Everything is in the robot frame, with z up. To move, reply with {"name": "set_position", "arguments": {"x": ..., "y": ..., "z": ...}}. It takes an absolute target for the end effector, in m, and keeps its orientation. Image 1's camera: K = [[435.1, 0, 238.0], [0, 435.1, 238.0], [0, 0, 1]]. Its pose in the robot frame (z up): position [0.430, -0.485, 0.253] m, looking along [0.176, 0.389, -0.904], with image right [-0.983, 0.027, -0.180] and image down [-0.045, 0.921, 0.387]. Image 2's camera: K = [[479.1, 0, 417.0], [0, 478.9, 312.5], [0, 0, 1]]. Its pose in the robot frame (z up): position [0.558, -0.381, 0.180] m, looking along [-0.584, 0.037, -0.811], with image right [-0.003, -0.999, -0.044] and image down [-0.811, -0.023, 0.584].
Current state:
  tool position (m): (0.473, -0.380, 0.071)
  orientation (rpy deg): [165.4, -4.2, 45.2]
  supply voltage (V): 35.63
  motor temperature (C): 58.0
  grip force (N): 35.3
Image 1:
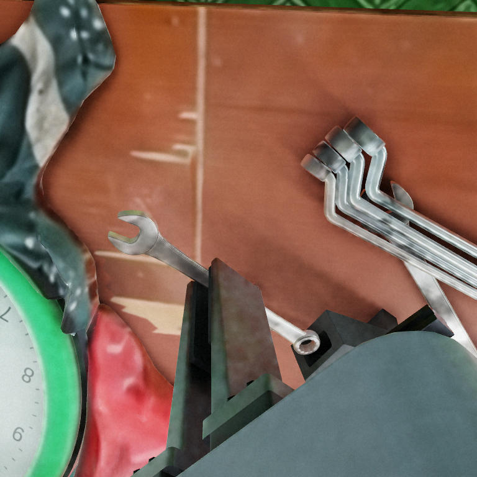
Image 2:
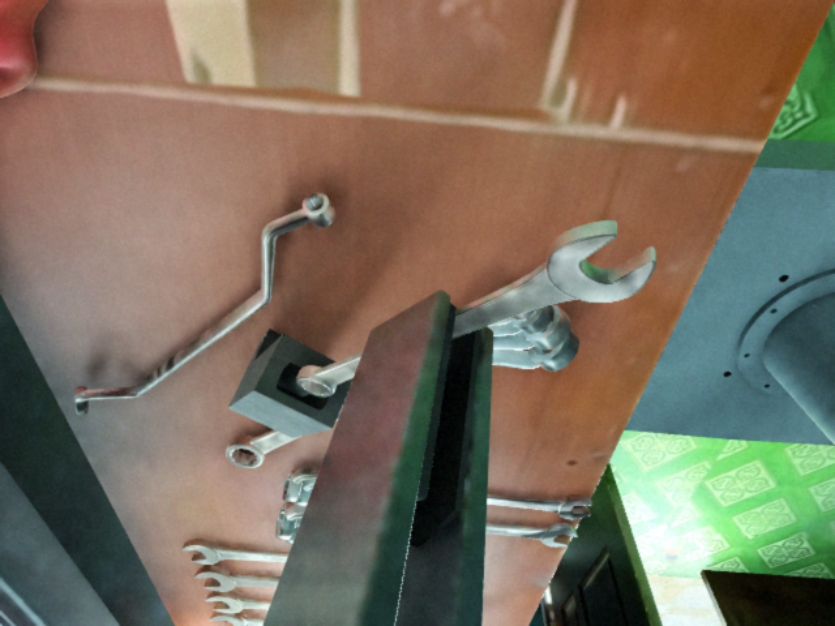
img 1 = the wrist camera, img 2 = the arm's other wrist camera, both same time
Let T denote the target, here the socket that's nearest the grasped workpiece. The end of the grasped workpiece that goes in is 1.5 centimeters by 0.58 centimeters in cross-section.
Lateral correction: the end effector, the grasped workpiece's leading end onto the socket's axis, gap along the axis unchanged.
{"name": "set_position", "arguments": {"x": 0.473, "y": -0.380, "z": 0.071}}
